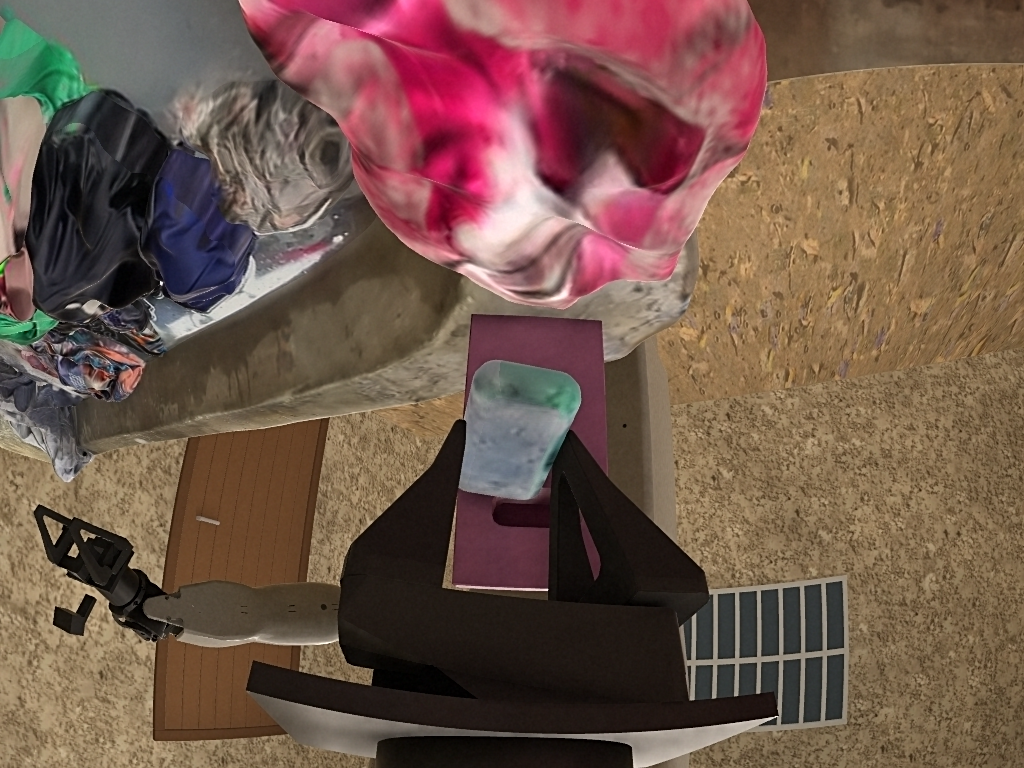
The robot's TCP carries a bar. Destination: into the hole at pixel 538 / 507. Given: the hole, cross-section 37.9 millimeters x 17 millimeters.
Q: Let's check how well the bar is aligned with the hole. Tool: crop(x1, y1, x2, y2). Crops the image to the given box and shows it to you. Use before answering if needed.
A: crop(300, 310, 650, 660)
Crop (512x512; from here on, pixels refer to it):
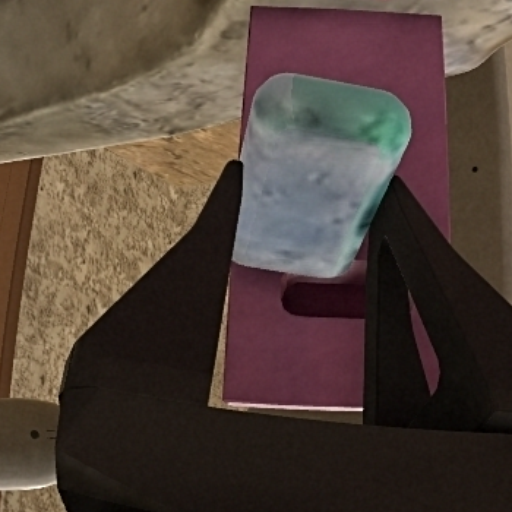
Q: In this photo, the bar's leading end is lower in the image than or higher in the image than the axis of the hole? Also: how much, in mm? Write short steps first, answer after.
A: Leading end at (283, 258), hole at (348, 288)
Gap along the axis ≈ 13.9 mm
Pushed straight in, it lands at (283, 269)
Its miss has a component of 18.8 px up in the image
Scale that way ≈ 3.46 px/mm
Offset = 18.8 / 3.46 = 5.4 mm
Answer: 5.4 mm higher
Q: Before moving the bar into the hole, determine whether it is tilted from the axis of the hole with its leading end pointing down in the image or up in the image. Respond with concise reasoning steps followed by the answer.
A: Leading end at (283, 258)
50 mm back along its center line: (327, 132)
If it were straight, that would be at (286, 204)
The difference has a component of 79.2 px up in the image
At about 4.53 px/mm, that's 79.2 / 4.53 = 17.5 mm
Its back end leans asin(17.5 / 50) = 20° that way, so its leading end points down in the image
Answer: down
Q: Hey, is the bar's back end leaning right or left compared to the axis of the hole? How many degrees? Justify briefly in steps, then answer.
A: Leading end at (283, 258)
50 mm back along its center line: (327, 132)
If it were straight, that would be at (286, 204)
The difference has a component of 41.6 px right
At about 4.81 px/mm, that's 41.6 / 4.81 = 8.6 mm
Its back end leans asin(8.6 / 50) = 10° that way, so its leading end points left
Answer: 10° right
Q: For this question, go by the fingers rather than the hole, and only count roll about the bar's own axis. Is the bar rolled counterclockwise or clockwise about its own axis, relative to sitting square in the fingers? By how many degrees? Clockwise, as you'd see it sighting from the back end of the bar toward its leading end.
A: 1° clockwise
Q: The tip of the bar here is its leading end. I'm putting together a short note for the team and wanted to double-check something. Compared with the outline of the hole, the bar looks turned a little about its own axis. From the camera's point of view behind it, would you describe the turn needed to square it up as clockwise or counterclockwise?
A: Counterclockwise
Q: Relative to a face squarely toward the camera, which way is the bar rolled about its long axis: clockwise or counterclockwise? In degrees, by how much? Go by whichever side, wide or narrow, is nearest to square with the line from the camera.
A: 12° counterclockwise
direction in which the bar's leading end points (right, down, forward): [-0.21, 0.69, 0.69]
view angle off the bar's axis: 35°
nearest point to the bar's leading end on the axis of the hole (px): (352, 279)
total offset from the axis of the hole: 19.0 mm
